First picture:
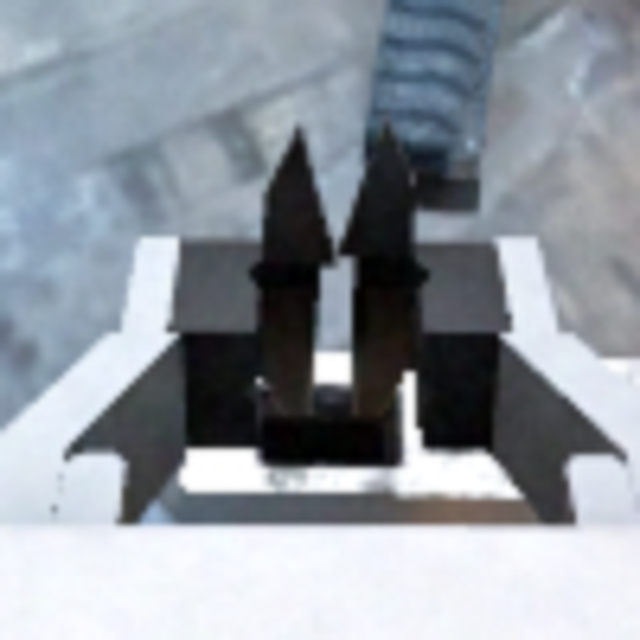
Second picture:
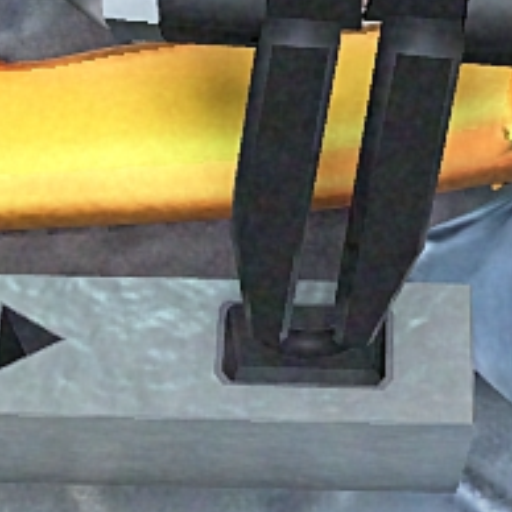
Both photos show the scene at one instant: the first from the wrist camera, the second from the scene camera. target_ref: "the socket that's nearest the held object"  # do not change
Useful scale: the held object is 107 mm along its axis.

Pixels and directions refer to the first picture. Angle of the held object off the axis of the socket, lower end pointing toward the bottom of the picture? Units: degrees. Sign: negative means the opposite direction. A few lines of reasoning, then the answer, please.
Lower end at [330, 405]
50 mm back along its center line: [334, 307]
If it were straight, that would be at [367, 306]
The difference has a component of 2.0 px toward the bottom of the picture
At about 7.72 px/mm, that's 2.0 / 7.72 = 0.3 mm
Its rear end leans asin(0.3 / 50) = 0° that way
=> 0
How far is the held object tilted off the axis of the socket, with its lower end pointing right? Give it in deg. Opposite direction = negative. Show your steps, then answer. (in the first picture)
Lower end at [330, 405]
50 mm back along its center line: [334, 307]
If it were straight, that would be at [367, 306]
The difference has a component of 32.6 px left
At about 7.66 px/mm, that's 32.6 / 7.66 = 4.3 mm
Its rear end leans asin(4.3 / 50) = 5° that way, so its lower end points right
=> +5
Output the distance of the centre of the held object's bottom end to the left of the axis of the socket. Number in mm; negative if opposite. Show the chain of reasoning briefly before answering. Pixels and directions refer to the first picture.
Lower end at [330, 405], socket at [330, 424]
Gap along the axis ≈ 2.9 mm
Pushed straight in, it lands at [329, 410]
Its miss has a component of 1.2 px left
Scale that way ≈ 6.17 px/mm
Offset = 1.2 / 6.17 = 0.2 mm
=> +0.2
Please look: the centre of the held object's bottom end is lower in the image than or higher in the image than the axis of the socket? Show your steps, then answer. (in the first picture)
Lower end at [330, 405], socket at [330, 424]
Gap along the axis ≈ 2.9 mm
Pushed straight in, it lands at [329, 410]
Its miss has a component of 14.8 px toward the top of the picture
Scale that way ≈ 6.51 px/mm
Offset = 14.8 / 6.51 = 2.3 mm
=> Higher
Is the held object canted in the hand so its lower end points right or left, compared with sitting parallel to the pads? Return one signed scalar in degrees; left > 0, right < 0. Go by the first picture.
0
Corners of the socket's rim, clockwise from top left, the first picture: [260, 384], [399, 387], [402, 466], [259, 463]
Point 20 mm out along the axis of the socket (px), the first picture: [343, 391]
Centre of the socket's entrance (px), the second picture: [305, 344]
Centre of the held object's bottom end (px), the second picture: [305, 350]
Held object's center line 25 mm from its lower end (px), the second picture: [321, 260]
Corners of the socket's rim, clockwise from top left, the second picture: [226, 303], [386, 307], [386, 385], [221, 382]
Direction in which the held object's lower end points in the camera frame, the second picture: [-0.07, 0.42, 0.90]
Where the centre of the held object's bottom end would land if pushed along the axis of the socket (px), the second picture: [306, 359]
